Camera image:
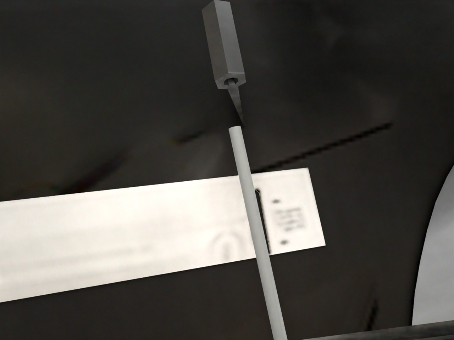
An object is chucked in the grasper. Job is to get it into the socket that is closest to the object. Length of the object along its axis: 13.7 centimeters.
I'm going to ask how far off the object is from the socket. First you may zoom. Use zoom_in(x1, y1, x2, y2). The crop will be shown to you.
zoom_in(110, 10, 350, 250)
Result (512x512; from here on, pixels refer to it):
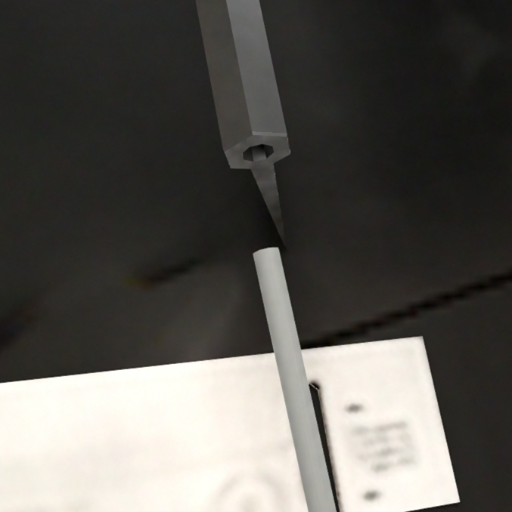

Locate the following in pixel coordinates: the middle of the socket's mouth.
(258, 153)

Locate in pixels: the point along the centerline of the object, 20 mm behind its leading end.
(291, 369)

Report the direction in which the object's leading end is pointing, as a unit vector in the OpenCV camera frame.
[-0.20, -0.97, 0.11]

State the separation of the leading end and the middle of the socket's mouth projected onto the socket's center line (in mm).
22.8

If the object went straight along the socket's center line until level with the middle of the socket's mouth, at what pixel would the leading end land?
(242, 129)

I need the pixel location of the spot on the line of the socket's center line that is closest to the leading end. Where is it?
(280, 266)

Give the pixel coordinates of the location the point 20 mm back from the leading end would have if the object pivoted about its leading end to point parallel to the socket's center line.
(288, 368)

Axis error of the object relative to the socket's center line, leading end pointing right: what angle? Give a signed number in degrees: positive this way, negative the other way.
-1

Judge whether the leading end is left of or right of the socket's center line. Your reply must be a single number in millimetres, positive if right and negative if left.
-2.0

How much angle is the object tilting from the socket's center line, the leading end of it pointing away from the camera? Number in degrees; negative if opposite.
-6

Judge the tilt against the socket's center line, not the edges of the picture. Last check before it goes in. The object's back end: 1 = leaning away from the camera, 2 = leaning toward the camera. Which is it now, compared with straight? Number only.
1

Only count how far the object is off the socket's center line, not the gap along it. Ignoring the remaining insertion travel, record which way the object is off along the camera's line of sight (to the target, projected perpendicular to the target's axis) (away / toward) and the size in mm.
Toward, 9.5 mm

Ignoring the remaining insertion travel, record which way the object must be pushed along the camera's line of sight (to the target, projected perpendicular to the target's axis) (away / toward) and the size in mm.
Away, 9.5 mm
